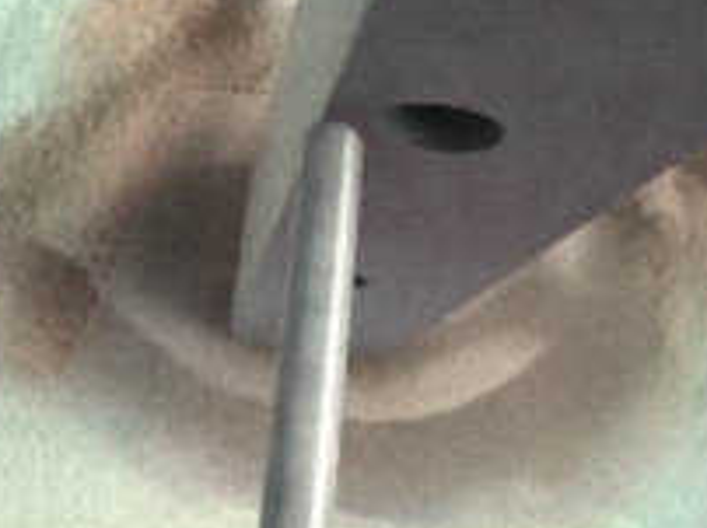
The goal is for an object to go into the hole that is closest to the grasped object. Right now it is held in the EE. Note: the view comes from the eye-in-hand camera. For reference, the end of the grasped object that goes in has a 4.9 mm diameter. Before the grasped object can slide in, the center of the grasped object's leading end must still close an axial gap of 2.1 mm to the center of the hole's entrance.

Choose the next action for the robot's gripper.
Move the object 8.0 mm to the right and 2.9 mm further from the camera. Then guide it straight in.
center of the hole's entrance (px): (438, 129)
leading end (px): (333, 130)
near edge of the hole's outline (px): (444, 105)
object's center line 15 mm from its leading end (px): (315, 325)
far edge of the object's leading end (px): (333, 139)
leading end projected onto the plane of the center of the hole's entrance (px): (336, 104)
